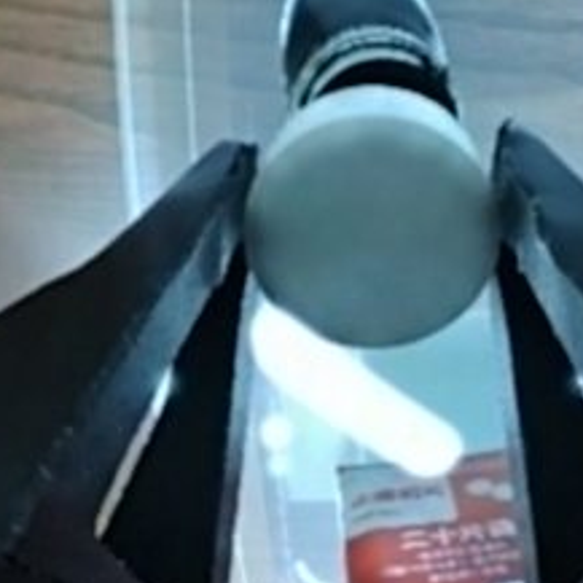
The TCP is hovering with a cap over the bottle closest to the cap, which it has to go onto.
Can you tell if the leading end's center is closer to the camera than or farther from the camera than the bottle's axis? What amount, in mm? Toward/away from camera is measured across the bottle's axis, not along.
Farther, 2.1 mm
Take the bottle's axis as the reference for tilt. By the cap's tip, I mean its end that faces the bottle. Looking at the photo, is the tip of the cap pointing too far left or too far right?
It's pointing too far right.
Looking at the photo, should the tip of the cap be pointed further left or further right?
It should be pointed further left.
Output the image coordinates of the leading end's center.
(372, 197)
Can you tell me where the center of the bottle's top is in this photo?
(383, 134)
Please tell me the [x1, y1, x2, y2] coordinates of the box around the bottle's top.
[303, 57, 460, 207]
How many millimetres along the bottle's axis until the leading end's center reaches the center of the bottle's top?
20.6 mm
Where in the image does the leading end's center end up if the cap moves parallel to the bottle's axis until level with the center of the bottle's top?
(362, 153)
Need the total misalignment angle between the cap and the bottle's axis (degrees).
4 deg
